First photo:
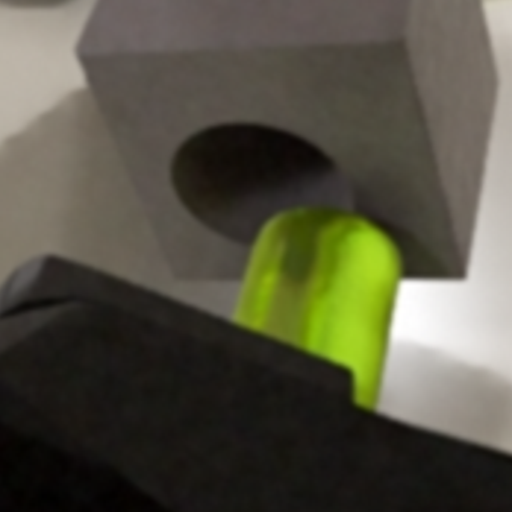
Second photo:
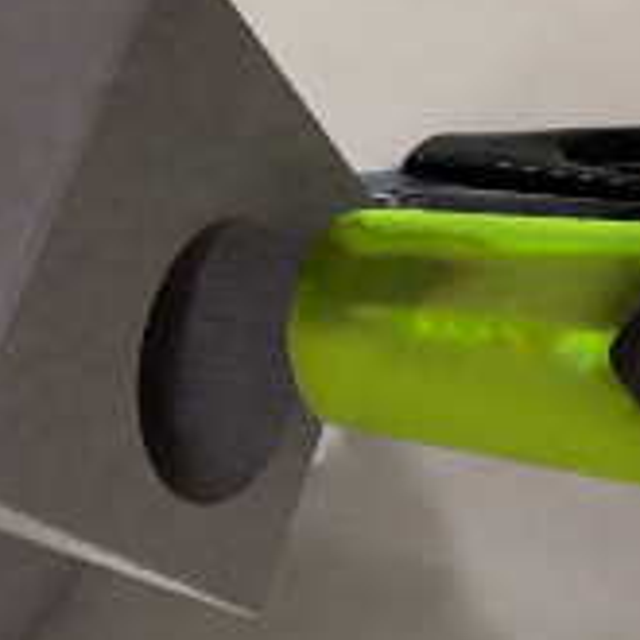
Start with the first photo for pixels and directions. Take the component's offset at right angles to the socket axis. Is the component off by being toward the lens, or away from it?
Away from the lens, 3.6 mm.

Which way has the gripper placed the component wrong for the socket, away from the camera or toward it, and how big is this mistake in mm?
Away from the camera, 3.6 mm.

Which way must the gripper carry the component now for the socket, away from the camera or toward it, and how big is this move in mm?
Toward the camera, 3.6 mm.

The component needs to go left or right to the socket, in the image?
Left

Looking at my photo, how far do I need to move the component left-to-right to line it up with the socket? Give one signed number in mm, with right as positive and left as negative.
-9.8 mm
